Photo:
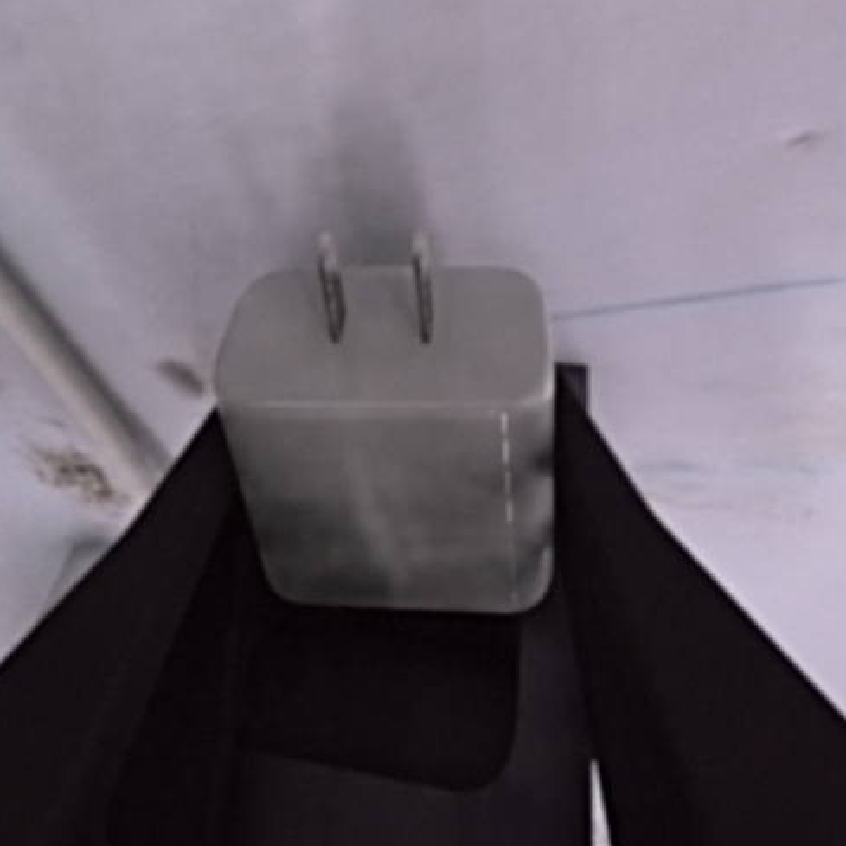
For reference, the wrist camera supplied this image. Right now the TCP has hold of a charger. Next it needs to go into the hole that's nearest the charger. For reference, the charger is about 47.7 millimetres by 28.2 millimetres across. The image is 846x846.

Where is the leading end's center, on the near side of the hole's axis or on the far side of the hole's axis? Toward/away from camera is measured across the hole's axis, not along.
far side
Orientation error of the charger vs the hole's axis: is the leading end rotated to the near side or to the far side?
near side
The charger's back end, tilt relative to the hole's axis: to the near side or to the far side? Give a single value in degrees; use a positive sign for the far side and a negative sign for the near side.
4
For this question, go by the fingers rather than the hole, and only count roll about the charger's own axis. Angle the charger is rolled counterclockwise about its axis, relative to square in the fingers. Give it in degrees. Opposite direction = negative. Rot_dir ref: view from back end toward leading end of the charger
-5
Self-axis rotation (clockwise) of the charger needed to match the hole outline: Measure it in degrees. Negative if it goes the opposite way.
6
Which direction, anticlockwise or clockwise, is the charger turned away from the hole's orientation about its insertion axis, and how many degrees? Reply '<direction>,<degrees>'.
anticlockwise,6
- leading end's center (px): [410, 533]
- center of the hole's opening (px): [358, 649]
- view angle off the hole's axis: 24°
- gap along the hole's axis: 2.9 mm
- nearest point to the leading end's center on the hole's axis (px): [356, 640]
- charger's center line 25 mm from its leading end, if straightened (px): [399, 446]
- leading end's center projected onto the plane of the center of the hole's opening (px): [411, 542]
